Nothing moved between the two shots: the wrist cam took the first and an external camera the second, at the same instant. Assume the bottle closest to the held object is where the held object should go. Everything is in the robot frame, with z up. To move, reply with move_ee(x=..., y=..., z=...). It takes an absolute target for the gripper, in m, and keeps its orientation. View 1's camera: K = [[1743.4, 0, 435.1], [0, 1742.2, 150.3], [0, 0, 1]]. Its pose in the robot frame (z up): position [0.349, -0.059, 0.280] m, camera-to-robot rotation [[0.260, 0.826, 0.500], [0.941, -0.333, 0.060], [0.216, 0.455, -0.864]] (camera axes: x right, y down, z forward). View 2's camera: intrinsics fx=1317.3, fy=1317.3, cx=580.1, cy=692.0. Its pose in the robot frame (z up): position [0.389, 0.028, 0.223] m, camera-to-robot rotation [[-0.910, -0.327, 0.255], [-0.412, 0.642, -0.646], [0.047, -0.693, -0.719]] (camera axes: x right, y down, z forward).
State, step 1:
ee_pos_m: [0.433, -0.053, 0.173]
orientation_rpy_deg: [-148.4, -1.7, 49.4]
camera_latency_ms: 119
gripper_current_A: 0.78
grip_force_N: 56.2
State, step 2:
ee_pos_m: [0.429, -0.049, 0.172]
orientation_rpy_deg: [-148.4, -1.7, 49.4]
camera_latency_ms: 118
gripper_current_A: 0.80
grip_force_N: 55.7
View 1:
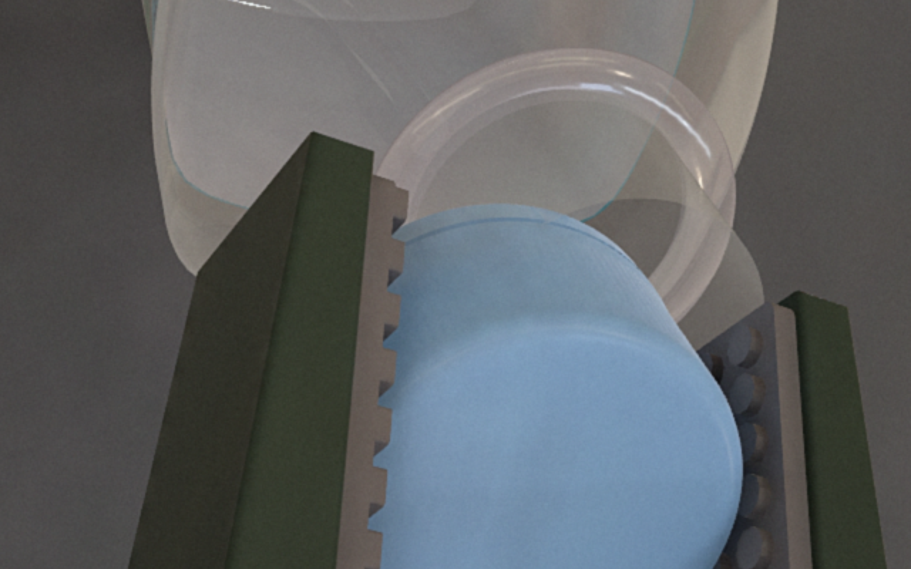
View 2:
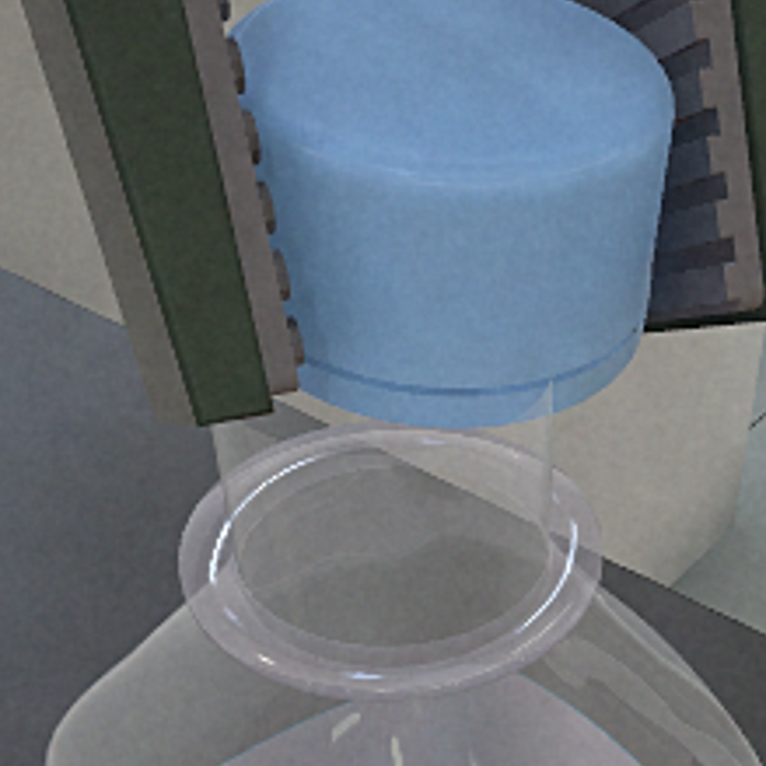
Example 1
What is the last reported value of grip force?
55.7 N
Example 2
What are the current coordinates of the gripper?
[0.429, -0.049, 0.172]
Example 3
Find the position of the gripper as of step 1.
[0.433, -0.053, 0.173]
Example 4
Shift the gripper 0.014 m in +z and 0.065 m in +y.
move_ee(x=0.429, y=0.016, z=0.186)
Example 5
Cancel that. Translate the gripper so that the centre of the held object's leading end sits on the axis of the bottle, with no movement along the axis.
move_ee(x=0.428, y=-0.038, z=0.172)
